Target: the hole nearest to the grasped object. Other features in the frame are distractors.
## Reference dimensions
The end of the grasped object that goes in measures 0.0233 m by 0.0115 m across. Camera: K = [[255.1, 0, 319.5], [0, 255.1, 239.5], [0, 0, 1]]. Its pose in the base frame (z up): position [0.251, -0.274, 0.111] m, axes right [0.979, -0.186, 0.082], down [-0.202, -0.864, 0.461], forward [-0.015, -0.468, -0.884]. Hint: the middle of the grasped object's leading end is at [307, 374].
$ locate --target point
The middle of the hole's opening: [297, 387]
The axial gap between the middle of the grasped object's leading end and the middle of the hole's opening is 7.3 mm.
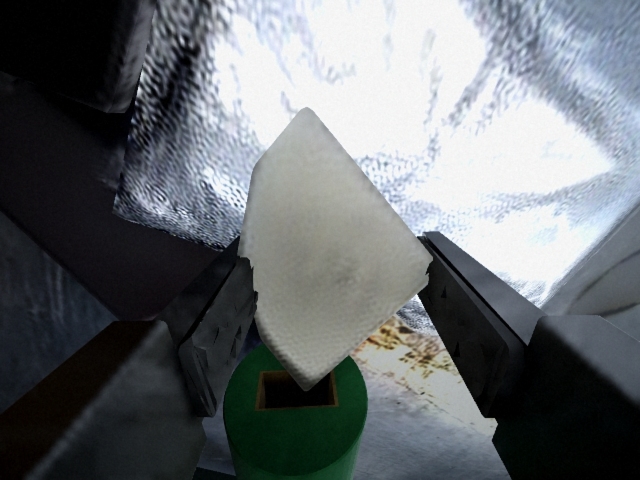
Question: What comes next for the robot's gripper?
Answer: Tilt the grasped object's rear end 3.6° toward the viewer, pivoting on its leading end. Turn it 6.8° anticlockwise, as seen from its rear end. Shift the grasped object 3.3 mm to the left. Then push it straight in.
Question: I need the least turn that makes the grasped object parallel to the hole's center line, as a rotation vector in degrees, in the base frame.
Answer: [3, -1, 1]
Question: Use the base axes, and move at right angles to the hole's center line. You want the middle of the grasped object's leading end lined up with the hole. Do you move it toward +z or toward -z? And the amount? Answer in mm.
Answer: -z, 0.5 mm
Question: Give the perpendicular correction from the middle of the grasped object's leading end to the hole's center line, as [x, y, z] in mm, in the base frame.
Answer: [-3.2, 0.7, -0.5]
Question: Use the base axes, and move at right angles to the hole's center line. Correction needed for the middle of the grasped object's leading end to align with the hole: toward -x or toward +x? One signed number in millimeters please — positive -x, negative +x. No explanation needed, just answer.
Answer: 3.2
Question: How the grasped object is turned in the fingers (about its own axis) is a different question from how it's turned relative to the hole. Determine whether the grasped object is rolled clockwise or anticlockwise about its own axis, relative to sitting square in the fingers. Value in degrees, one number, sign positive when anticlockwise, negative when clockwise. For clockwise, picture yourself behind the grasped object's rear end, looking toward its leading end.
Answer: -0.5
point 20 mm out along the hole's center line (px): [297, 346]
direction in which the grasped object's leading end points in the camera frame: [-0.05, 0.91, 0.40]
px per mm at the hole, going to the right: 3.0
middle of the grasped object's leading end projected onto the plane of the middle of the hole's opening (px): [306, 388]
